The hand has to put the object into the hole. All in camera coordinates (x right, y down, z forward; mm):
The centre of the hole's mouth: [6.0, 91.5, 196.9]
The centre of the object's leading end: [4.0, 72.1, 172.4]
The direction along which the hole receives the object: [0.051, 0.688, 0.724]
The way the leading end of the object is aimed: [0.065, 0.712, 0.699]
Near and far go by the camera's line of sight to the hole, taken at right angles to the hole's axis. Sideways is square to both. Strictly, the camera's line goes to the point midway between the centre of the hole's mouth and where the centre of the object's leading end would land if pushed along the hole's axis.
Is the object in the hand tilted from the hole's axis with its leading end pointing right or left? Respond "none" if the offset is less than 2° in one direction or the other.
none
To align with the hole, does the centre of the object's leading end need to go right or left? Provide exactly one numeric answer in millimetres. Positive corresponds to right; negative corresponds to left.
+1
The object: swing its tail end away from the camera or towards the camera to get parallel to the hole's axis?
Towards
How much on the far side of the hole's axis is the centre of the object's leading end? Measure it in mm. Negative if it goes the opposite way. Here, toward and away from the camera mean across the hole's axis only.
-3
